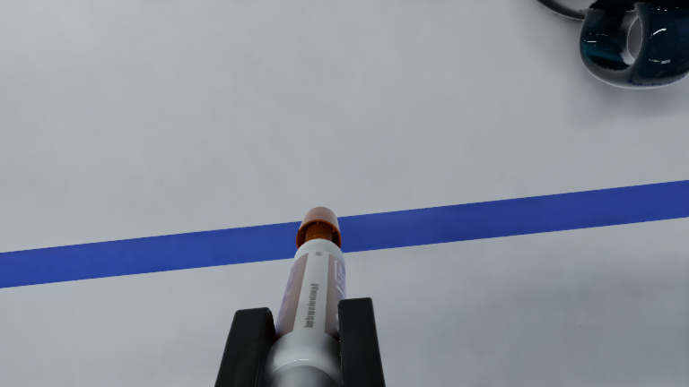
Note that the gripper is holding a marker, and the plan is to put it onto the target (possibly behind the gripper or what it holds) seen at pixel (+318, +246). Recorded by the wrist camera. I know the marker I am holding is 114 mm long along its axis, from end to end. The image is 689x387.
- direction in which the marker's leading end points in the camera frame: [-0.02, -0.14, 0.99]

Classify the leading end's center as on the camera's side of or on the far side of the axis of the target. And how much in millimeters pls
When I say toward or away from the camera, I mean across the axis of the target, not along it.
3.8 mm to the camera's side

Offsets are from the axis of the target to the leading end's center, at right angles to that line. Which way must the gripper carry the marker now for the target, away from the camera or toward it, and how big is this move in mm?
Away from the camera, 3.8 mm.
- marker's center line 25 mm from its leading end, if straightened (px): (315, 296)
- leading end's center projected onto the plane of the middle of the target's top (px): (322, 237)
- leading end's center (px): (319, 263)
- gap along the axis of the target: 25.2 mm
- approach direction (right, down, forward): [0.00, -0.28, 0.96]

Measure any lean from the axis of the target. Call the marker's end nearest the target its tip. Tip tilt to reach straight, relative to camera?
8° toward the camera.

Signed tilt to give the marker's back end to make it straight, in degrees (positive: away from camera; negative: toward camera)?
+8°
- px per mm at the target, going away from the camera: 2.4

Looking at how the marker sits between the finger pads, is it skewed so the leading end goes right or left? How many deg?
1° left
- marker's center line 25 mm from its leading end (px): (316, 285)
